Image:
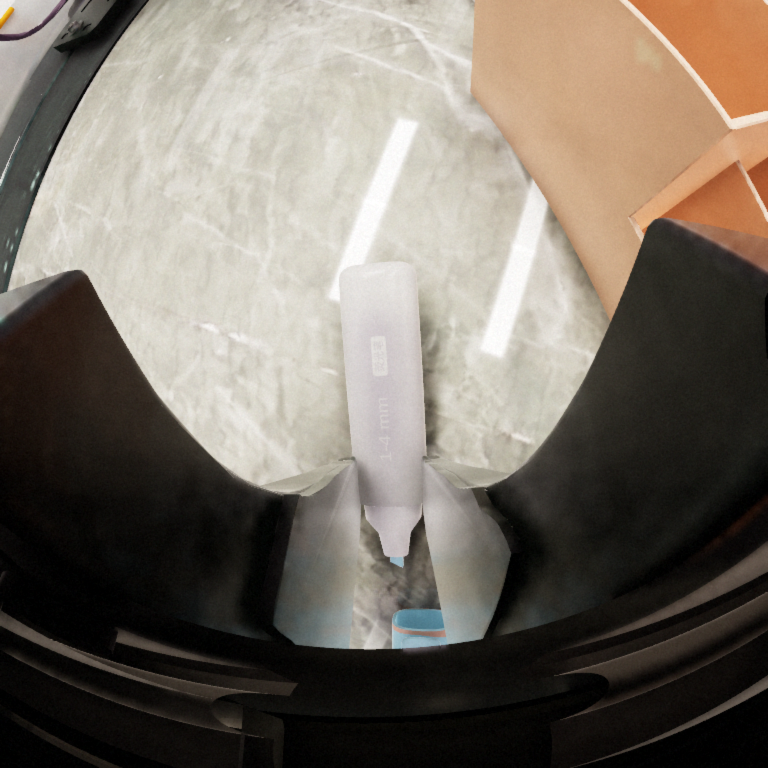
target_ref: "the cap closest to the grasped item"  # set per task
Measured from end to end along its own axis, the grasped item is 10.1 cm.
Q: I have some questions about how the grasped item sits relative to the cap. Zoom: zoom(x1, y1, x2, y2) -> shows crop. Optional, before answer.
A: zoom(290, 480, 490, 680)
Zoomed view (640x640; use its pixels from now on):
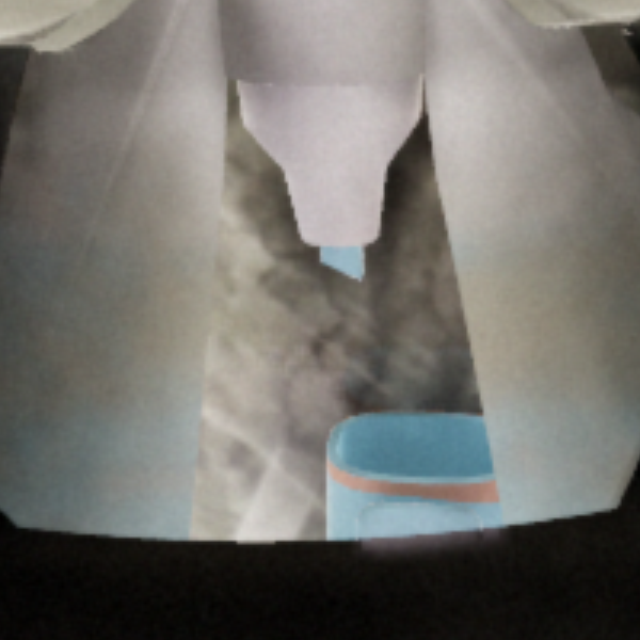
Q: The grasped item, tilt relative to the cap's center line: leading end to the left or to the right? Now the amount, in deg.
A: 3° right
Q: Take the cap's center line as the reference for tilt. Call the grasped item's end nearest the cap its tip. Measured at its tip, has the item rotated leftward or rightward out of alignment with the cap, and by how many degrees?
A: Rightward, 3°
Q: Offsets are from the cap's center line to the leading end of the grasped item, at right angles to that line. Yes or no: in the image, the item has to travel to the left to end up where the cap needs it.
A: No
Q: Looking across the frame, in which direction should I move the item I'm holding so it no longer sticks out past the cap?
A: To the right.
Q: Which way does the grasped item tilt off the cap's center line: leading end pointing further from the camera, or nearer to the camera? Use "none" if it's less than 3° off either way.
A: Further
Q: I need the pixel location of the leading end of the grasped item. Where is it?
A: (351, 275)
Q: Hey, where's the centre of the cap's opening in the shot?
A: (426, 446)
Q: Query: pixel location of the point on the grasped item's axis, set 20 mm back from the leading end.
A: (341, 121)
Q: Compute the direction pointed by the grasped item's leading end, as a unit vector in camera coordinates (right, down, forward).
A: [0.07, 0.99, 0.15]
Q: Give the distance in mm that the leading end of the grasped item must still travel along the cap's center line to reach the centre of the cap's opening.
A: 24.1 mm
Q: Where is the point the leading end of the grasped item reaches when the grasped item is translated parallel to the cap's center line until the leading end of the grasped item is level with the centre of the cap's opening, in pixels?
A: (349, 447)
